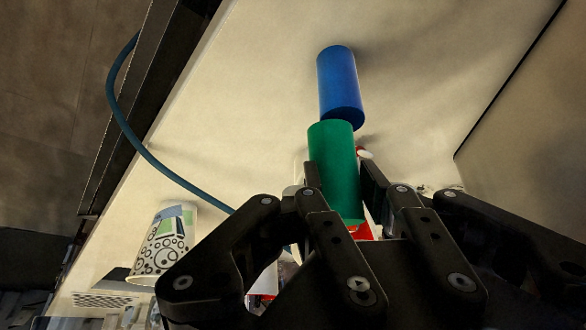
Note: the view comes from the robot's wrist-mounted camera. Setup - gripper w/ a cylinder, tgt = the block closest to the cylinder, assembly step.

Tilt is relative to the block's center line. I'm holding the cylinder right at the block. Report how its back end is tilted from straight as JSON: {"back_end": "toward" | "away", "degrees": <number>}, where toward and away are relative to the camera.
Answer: {"back_end": "away", "degrees": 11}
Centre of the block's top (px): (342, 122)
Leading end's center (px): (329, 129)
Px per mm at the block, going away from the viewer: 1.0
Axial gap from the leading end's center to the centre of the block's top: 0.55 cm
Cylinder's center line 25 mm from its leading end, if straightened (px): (332, 162)
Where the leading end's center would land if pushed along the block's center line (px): (328, 123)
